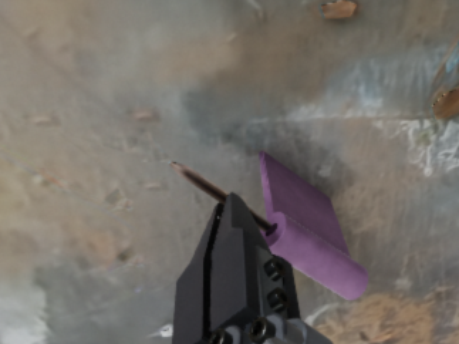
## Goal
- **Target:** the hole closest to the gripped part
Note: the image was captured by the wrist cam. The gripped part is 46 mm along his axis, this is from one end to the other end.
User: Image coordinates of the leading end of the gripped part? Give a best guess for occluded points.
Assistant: (268, 227)

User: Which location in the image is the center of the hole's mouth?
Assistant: (271, 229)

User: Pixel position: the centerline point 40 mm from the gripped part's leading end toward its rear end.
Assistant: (183, 171)

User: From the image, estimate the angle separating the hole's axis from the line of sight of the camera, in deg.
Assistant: 58 degrees

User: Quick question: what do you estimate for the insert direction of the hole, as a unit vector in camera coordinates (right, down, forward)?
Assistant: [0.76, 0.55, 0.34]

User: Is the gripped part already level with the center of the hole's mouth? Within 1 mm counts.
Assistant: yes

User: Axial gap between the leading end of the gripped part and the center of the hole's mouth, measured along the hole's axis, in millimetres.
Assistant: 0 mm

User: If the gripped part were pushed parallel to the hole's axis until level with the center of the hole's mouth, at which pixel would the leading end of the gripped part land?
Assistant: (268, 227)

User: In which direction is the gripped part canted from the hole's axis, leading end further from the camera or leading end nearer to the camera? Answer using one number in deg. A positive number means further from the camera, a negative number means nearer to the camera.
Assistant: +2

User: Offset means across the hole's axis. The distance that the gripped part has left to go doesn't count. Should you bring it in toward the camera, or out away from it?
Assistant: In toward the camera

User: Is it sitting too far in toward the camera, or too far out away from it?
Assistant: Too far out away from it

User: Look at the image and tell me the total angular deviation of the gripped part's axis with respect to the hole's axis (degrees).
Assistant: 3 degrees
